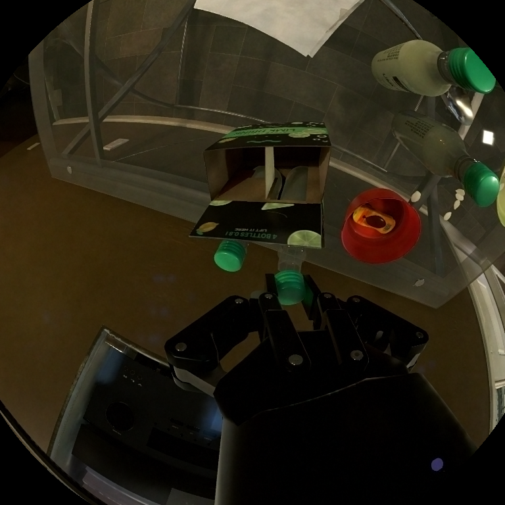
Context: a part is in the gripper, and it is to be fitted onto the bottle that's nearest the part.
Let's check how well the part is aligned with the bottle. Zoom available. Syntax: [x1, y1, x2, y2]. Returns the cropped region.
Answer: [230, 230, 330, 330]
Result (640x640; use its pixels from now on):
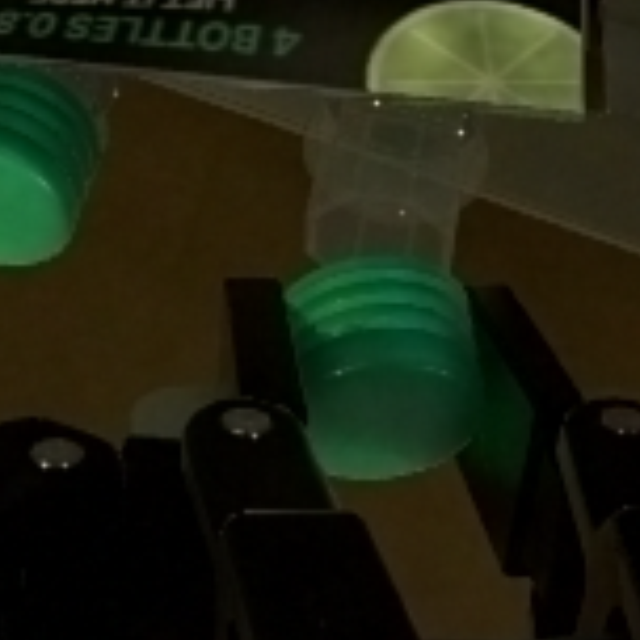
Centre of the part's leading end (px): x=369, y=318
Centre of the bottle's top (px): x=378, y=243
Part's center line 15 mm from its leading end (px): x=381, y=415
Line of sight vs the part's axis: 51.5°
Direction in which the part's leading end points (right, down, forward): [0.01, -0.69, 0.73]
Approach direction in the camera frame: [0.26, -0.71, 0.65]
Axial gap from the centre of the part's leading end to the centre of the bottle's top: 8.6 mm
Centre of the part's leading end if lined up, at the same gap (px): x=368, y=296
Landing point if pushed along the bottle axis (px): x=379, y=266
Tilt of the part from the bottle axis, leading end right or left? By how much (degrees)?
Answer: Left, 14.5°
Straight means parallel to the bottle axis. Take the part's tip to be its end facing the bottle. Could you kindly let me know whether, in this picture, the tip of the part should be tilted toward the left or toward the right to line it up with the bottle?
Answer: The tip should be tilted toward the right.
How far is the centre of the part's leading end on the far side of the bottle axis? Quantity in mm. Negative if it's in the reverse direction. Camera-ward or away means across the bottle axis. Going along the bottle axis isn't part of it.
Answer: 4.6
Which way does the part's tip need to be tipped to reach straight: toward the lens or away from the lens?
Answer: Toward the lens, by 4.0°.
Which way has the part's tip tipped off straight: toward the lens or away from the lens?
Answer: Away from the lens, by 4.0°.
